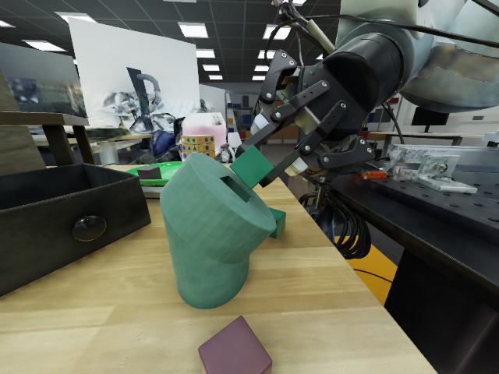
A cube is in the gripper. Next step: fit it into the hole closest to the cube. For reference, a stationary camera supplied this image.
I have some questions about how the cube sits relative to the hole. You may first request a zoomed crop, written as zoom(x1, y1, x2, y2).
zoom(190, 140, 290, 240)
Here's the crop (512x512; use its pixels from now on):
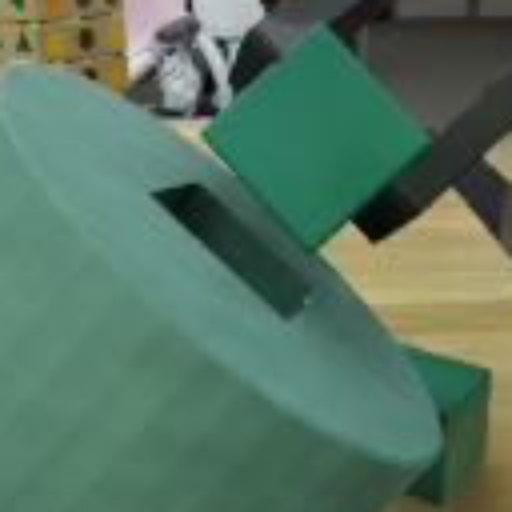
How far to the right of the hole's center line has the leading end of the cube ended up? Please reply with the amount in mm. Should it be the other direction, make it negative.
-2.9
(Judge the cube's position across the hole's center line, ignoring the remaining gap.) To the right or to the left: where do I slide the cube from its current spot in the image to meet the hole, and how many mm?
To the right, 2.9 mm
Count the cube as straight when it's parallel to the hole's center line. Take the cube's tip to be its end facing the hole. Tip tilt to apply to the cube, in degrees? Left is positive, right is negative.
-5.7°
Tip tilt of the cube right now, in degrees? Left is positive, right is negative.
+5.7°
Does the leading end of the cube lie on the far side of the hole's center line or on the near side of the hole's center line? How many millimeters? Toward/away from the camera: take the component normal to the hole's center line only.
Can't tell exactly from this view: somewhere between 4.0 mm to the near side and 8.0 mm to the far side. A closer look or another angle would help.
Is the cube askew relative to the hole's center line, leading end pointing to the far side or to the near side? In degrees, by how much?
11.0° to the near side
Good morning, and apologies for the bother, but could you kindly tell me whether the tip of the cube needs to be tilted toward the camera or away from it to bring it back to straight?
Away
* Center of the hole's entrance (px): [240, 246]
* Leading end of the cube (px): [258, 200]
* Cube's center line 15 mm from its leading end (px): [325, 138]
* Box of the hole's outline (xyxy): [146, 181, 316, 326]
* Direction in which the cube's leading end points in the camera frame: [-0.74, 0.67, -0.01]
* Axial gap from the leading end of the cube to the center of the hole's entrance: 7.4 mm
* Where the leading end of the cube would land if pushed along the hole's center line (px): [228, 233]
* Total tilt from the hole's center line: 12.4°
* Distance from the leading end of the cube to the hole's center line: 3.4 mm
